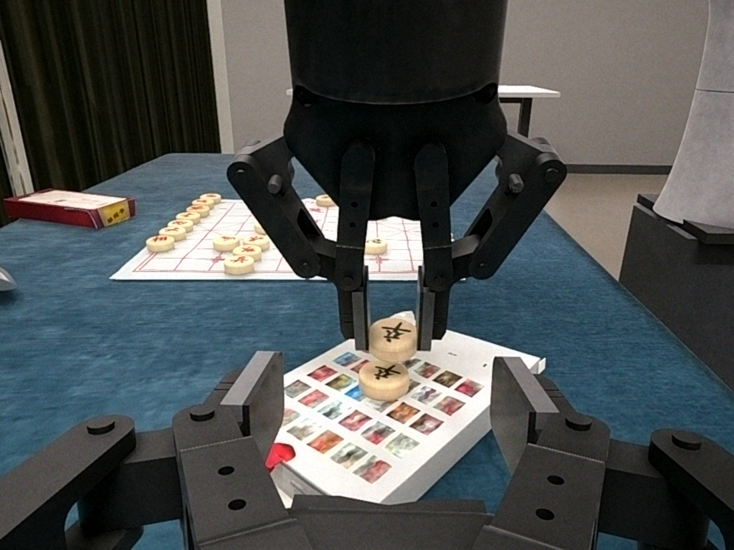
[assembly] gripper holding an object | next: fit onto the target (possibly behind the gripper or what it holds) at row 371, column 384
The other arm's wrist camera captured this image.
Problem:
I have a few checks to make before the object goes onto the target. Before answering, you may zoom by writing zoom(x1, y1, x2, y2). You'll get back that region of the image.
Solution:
zoom(320, 290, 450, 420)
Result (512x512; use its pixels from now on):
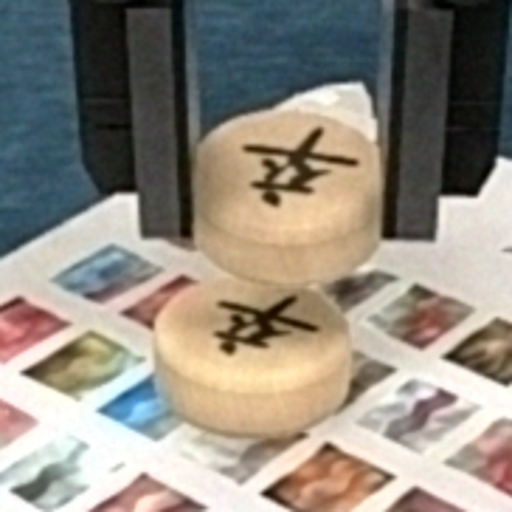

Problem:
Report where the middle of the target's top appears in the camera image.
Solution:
(252, 321)

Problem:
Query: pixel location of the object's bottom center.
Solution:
(287, 226)

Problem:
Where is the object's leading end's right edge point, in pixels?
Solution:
(386, 228)

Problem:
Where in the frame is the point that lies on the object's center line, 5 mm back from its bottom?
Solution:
(287, 196)

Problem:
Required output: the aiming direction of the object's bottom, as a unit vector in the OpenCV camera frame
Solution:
[0.02, 0.84, 0.54]

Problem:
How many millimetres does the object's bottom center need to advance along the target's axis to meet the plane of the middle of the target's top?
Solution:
11.4 mm

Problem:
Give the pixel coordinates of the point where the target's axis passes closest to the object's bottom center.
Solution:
(254, 243)

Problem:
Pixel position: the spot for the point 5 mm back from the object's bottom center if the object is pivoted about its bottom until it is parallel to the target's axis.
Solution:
(288, 192)

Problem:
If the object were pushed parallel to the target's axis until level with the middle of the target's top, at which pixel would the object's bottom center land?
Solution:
(285, 303)

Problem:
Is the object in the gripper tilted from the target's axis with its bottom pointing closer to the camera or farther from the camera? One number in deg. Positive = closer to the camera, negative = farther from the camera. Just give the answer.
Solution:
-10.1

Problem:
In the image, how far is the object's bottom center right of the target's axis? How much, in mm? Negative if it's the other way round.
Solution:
4.1

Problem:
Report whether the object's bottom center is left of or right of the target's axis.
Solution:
Right

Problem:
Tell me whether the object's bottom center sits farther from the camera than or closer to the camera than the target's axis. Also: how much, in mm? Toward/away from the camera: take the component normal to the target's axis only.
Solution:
Farther, 4.5 mm

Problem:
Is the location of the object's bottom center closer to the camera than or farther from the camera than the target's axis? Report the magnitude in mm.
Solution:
Farther, 4.5 mm

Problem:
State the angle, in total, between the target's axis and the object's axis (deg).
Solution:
10.2 degrees
